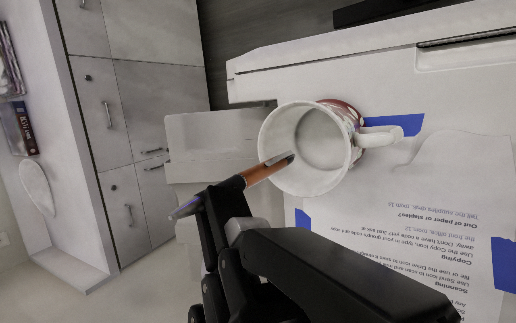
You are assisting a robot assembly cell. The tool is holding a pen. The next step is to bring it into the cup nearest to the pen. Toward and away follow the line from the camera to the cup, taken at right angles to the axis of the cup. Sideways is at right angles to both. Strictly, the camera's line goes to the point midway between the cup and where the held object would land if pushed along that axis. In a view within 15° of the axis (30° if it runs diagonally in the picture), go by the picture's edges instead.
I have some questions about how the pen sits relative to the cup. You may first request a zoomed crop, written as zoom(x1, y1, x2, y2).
zoom(210, 80, 380, 250)
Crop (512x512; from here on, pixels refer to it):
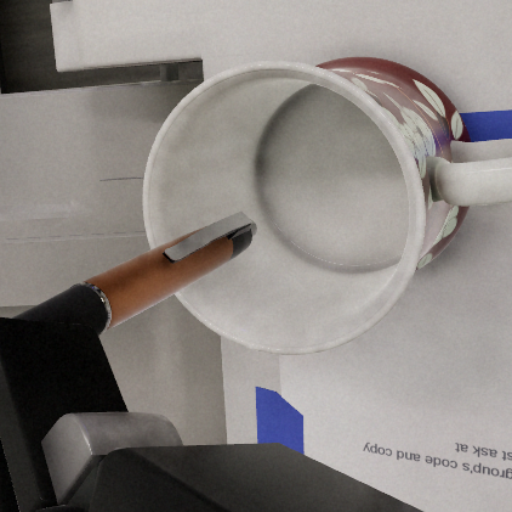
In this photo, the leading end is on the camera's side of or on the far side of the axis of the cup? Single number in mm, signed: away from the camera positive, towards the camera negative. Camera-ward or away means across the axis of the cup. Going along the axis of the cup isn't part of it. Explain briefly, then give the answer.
Leading end at (248, 227), cup at (270, 211)
Gap along the axis ≈ 7.5 mm
Pushed straight in, it lands at (258, 222)
Its miss has a component of 15.7 px away from the camera
Scale that way ≈ 2.91 px/mm
Offset = 15.7 / 2.91 = 5.4 mm
Final answer: 5.4
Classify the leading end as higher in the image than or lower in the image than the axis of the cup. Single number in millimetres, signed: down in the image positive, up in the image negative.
1.2
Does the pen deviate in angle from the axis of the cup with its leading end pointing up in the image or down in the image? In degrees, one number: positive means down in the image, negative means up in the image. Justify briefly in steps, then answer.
Leading end at (248, 227)
50 mm back along its center line: (168, 268)
If it were straight, that would be at (169, 269)
The difference has a component of 1.5 px up in the image
At about 3.95 px/mm, that's 1.5 / 3.95 = 0.4 mm
Its tail end leans asin(0.4 / 50) = 0° that way
Final answer: 0
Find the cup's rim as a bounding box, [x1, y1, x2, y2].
[150, 70, 414, 343]
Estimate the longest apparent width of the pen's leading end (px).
19 px
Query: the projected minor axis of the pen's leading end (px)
17 px
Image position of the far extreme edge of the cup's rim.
(167, 266)
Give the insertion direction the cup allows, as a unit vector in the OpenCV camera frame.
[0.52, -0.23, 0.82]
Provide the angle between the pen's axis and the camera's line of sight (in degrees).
27 degrees
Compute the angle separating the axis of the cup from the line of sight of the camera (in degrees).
25 degrees
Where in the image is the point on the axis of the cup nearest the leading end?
(260, 216)
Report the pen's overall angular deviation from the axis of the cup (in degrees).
1 degree
